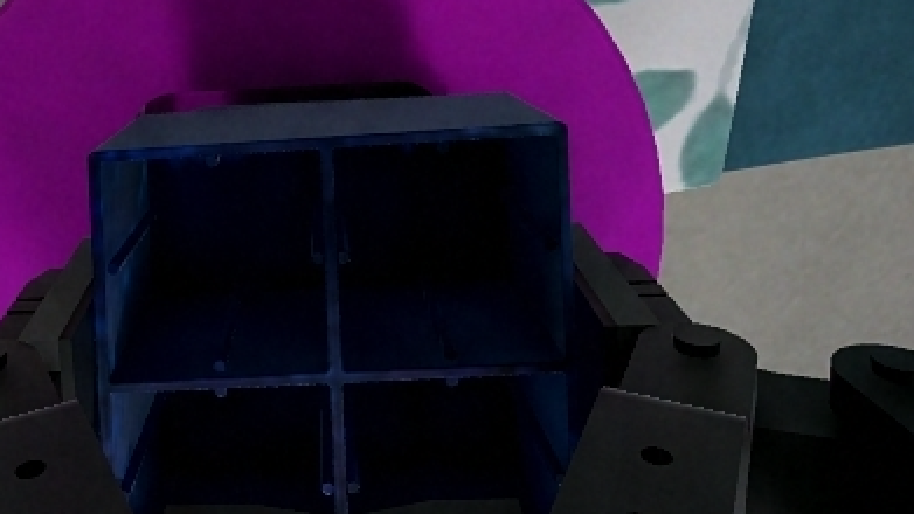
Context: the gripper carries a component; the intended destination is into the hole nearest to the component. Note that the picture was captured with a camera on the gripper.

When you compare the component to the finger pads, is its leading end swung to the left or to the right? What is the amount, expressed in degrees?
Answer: 0°
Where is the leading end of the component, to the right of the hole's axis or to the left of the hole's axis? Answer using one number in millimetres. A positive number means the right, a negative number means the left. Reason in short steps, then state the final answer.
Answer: Leading end at (328, 256), hole at (294, 237)
Gap along the axis ≈ 8.2 mm
Pushed straight in, it lands at (327, 238)
Its miss has a component of 33.7 px to the right
Scale that way ≈ 5.15 px/mm
Offset = 33.7 / 5.15 = 6.5 mm
Final answer: +6.5
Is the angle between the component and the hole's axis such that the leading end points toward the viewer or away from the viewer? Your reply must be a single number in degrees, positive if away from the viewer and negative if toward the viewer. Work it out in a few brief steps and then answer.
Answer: Leading end at (328, 256)
50 mm back along its center line: (334, 363)
If it were straight, that would be at (336, 413)
The difference has a component of 47.8 px toward the viewer
At about 6.89 px/mm, that's 47.8 / 6.89 = 6.9 mm
Its tail end leans asin(6.9 / 50) = 8° that way, so its leading end points away from the viewer
Final answer: +8
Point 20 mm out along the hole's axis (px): (292, 283)
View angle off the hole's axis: 23°
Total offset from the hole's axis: 6.6 mm
